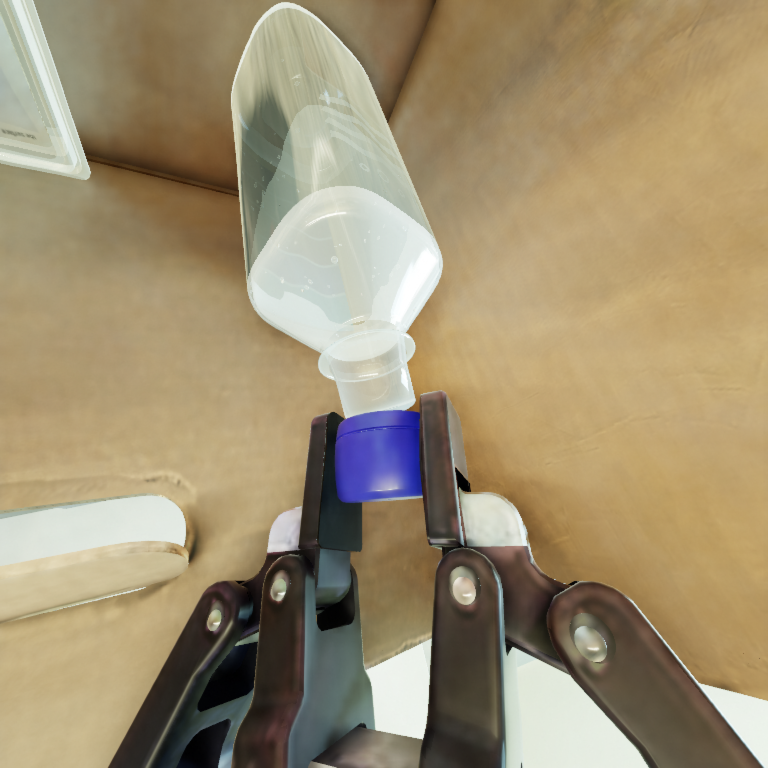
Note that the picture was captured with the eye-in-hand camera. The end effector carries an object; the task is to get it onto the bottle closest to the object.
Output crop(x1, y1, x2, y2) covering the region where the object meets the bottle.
crop(270, 360, 470, 560)
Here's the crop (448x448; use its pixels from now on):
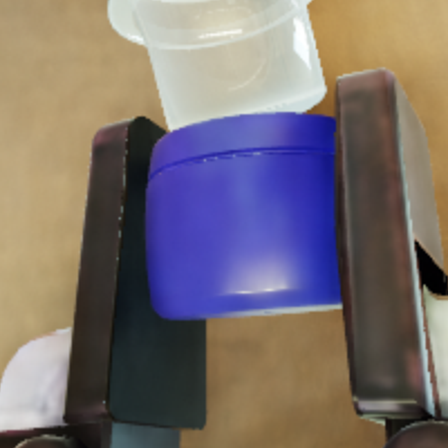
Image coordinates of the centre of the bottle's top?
[247, 110]
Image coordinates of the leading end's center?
[257, 142]
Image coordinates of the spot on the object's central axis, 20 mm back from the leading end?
[268, 297]
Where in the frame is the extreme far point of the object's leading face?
[263, 165]
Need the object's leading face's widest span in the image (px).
212 px
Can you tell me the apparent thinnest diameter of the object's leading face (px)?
54 px
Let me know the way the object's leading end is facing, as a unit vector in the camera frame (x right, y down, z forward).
[-0.07, -0.93, 0.37]
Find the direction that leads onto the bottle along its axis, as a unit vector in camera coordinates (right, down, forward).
[-0.24, -0.90, 0.38]
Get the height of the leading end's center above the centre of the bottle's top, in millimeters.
5 mm
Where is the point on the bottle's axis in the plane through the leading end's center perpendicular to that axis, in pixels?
[256, 145]
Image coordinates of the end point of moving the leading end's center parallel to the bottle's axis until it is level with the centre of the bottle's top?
[248, 106]
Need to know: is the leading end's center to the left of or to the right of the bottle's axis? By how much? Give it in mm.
0 mm
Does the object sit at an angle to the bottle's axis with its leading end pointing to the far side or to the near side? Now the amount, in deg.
0°
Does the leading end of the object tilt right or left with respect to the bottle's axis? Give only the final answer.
Right
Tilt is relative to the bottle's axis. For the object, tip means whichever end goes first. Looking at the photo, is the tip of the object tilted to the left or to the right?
To the right.
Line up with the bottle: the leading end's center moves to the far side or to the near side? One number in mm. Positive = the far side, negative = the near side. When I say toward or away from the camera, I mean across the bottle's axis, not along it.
2
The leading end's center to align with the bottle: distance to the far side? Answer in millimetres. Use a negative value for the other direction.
2
